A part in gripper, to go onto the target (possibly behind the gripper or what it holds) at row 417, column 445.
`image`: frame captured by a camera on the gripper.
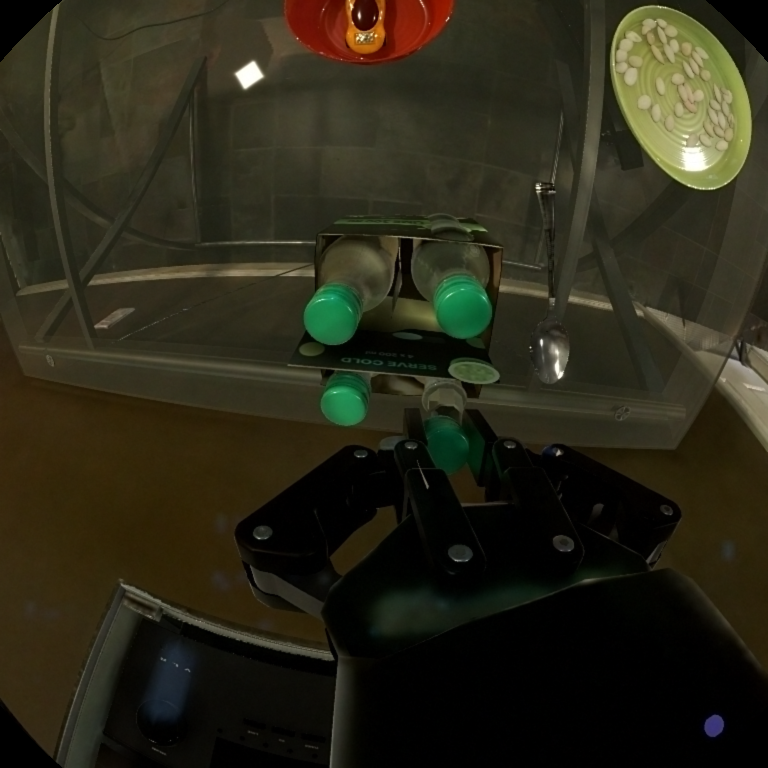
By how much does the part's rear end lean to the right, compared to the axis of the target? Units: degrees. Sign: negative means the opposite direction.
9
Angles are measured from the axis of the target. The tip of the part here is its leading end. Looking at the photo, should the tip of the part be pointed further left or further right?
It should be pointed further right.
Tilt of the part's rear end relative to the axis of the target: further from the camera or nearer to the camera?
Nearer
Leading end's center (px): (438, 438)
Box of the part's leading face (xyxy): [413, 414, 463, 461]
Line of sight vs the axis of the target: 41 degrees
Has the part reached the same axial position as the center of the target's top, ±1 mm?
No
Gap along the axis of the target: 15.7 mm
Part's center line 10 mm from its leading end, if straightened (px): (439, 453)
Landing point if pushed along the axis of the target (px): (437, 418)
